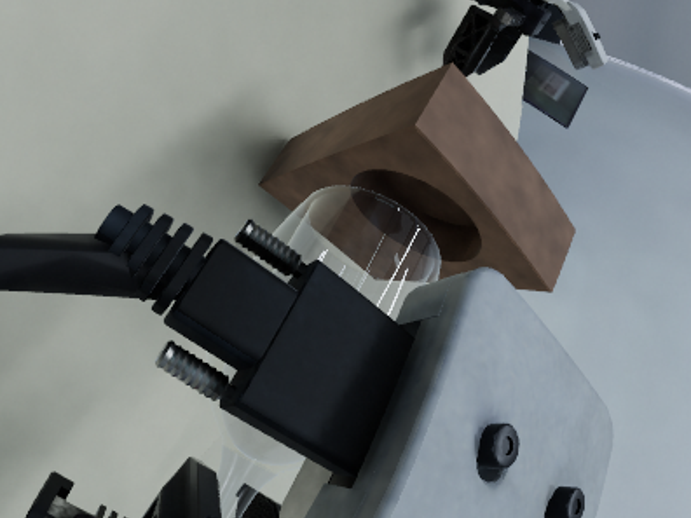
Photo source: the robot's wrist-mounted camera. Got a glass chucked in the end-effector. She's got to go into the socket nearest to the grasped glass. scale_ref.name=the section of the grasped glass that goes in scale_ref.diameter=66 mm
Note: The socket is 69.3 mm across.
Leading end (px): (371, 238)
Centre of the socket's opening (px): (414, 218)
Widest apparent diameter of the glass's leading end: 150 px
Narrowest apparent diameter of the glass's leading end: 80 px
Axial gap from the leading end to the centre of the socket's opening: 34.3 mm
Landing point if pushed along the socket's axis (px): (407, 174)
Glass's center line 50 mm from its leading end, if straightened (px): (307, 347)
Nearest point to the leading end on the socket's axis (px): (382, 276)

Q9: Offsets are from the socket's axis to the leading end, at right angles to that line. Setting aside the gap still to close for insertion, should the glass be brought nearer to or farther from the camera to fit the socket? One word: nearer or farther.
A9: farther

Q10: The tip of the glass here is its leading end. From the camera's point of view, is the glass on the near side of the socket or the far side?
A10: The near side.

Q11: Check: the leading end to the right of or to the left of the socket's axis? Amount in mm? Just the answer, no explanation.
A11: Left, 12.0 mm

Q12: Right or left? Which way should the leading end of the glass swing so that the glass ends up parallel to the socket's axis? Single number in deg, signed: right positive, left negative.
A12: 2

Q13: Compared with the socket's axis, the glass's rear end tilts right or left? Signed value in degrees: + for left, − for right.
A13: -2

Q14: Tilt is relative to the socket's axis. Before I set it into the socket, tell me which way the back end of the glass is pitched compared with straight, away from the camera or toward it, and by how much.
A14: Toward the camera by 10°

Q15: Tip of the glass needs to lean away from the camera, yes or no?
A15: No
